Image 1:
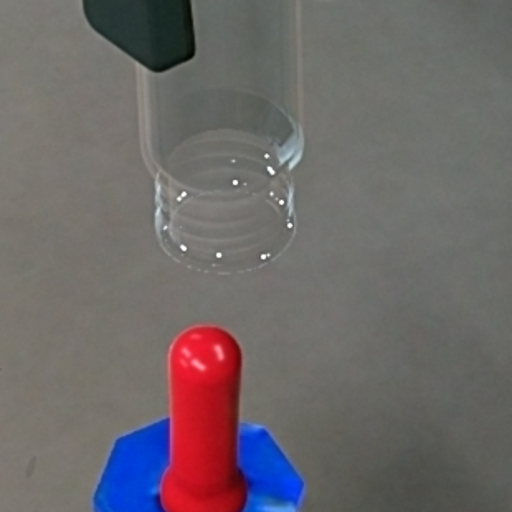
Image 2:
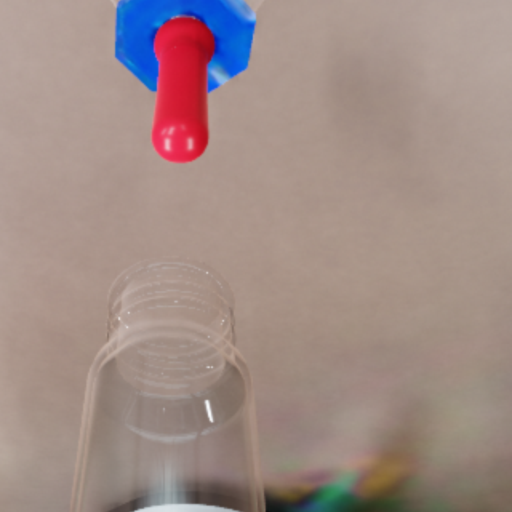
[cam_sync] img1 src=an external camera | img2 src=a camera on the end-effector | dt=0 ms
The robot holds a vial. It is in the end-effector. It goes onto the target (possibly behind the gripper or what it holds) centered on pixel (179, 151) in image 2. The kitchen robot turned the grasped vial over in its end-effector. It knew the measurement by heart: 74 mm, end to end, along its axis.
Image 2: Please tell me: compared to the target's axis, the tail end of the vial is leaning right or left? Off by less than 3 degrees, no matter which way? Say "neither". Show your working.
Leading end at [171, 300]
30 mm back along its center line: [168, 450]
If it were straight, that would be at [163, 462]
The difference has a component of 4.9 px right
At about 6.68 px/mm, that's 4.9 / 6.68 = 0.7 mm
Its tail end leans asin(0.7 / 30) = 1° that way, so its leading end points left
Final answer: neither
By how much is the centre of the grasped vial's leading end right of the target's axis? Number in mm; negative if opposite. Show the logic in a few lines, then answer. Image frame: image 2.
Leading end at [171, 300], target at [179, 151]
Gap along the axis ≈ 34.4 mm
Pushed straight on, it lands at [177, 172]
Its miss has a component of 0.8 px left
Scale that way ≈ 4.59 px/mm
Offset = 0.8 / 4.59 = 0.2 mm
Final answer: -0.2
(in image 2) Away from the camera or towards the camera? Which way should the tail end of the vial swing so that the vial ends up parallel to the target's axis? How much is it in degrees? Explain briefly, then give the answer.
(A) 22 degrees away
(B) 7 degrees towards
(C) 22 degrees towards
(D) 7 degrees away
Leading end at [171, 300]
30 mm back along its center line: [168, 450]
If it were straight, that would be at [163, 462]
The difference has a component of 10.8 px towards the camera
At about 3.11 px/mm, that's 10.8 / 3.11 = 3.5 mm
Its tail end leans asin(3.5 / 30) = 7° that way, so its leading end points away from the camera
Final answer: D
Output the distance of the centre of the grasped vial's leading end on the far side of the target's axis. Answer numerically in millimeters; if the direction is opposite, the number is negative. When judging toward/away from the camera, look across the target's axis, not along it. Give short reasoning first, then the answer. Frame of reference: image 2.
Image 2: leading end at [171, 300], target at [179, 151]
Image 1: leading end at [225, 229], target at [205, 340]
Let g be the gap along the axis, d the offset away from image 2's camera, and s the offset to the right in image 2
s ≈ -0.2 mm
In image 2 it looks 27.4 mm out along the axis: 0.66 g + 0.75 d = 27.4
In image 1 it looks 18.3 mm out along the axis: 0.65 g - 0.65 d + 0.4 s = 18.3
Solving: g = 34.5 mm, d = 6.2 mm
Final answer: 6.2
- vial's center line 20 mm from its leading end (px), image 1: [222, 136]
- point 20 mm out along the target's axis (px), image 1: [206, 263]
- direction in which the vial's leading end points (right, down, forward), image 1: [0.07, 0.74, 0.67]
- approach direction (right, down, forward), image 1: [0.03, 0.66, 0.75]
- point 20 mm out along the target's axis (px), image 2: [176, 219]
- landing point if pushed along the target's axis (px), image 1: [223, 364]
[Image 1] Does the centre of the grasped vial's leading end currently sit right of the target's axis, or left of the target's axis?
right
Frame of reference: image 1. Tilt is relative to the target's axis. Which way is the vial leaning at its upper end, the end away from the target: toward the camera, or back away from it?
Back away from it
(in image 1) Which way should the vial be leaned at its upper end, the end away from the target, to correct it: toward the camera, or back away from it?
Toward the camera
